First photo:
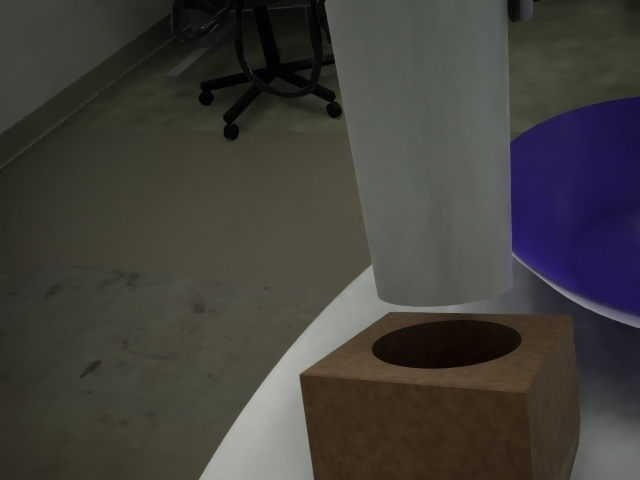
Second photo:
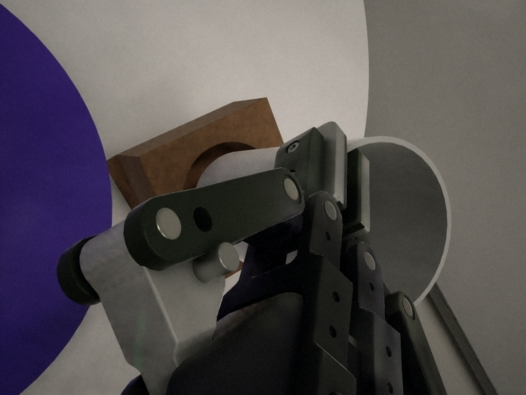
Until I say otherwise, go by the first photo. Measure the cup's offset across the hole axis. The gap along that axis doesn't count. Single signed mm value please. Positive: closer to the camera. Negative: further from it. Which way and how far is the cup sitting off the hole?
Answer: -4.3

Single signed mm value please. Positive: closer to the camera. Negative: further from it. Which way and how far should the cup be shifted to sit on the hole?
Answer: 4.3

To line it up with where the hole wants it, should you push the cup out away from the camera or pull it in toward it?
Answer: Pull in

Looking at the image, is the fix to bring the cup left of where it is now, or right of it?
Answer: The fix is to bring it left.

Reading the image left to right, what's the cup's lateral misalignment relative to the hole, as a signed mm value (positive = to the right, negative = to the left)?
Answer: +1.7 mm
